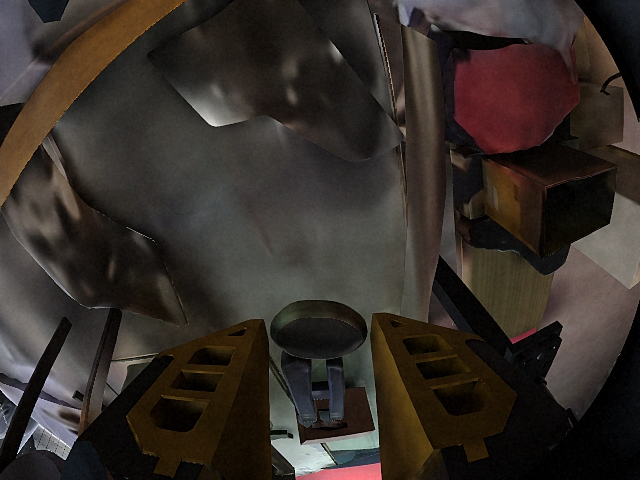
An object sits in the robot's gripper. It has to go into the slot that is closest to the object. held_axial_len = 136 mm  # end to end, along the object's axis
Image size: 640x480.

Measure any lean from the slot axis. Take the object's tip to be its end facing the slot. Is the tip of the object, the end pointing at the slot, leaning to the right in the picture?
Yes
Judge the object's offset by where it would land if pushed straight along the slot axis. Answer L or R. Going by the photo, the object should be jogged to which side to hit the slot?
R
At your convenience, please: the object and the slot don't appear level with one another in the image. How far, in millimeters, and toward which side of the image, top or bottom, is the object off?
Toward the bottom, 5.9 mm
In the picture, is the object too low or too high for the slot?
It's too low in the picture.
